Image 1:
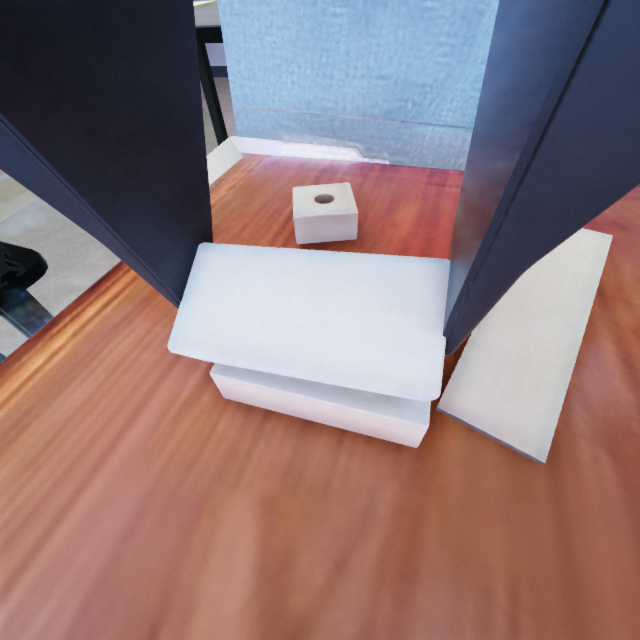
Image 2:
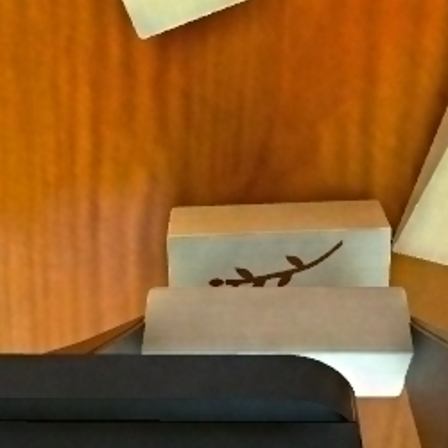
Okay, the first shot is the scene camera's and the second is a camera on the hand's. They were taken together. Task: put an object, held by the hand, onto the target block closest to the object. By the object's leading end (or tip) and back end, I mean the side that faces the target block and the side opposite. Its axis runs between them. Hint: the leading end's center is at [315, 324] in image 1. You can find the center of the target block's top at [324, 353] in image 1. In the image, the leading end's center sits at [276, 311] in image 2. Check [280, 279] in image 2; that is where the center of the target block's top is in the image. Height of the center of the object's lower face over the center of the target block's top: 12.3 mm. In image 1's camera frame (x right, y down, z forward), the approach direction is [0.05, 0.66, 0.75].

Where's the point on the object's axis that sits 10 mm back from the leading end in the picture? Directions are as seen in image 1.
[304, 313]
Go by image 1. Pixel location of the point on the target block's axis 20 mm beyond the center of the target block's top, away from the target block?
[321, 305]
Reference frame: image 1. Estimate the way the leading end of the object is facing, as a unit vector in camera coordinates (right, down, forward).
[0.23, 0.27, 0.94]
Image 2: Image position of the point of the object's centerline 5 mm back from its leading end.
[276, 332]
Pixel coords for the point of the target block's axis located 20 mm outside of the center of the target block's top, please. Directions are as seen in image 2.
[287, 333]
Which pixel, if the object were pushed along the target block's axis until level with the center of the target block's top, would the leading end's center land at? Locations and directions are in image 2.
[272, 280]
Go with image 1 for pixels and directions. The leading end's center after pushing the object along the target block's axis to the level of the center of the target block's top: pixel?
[317, 352]
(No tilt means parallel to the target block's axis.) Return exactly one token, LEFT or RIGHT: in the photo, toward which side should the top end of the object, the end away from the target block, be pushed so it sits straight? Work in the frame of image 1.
RIGHT
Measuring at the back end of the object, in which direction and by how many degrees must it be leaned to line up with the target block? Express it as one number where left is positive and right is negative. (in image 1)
-12°
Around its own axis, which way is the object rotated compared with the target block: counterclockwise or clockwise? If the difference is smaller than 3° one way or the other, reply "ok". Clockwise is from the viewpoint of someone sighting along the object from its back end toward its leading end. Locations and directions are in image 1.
ok
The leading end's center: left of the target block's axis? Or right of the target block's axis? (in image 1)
left
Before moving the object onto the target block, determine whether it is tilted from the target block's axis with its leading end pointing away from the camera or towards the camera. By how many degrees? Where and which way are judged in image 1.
24° away
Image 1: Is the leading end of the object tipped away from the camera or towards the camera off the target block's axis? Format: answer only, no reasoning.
away
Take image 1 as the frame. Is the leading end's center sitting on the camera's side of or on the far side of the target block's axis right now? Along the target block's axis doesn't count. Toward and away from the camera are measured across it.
far side
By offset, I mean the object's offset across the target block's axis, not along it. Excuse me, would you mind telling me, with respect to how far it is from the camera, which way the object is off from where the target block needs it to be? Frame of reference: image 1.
Too far from the camera
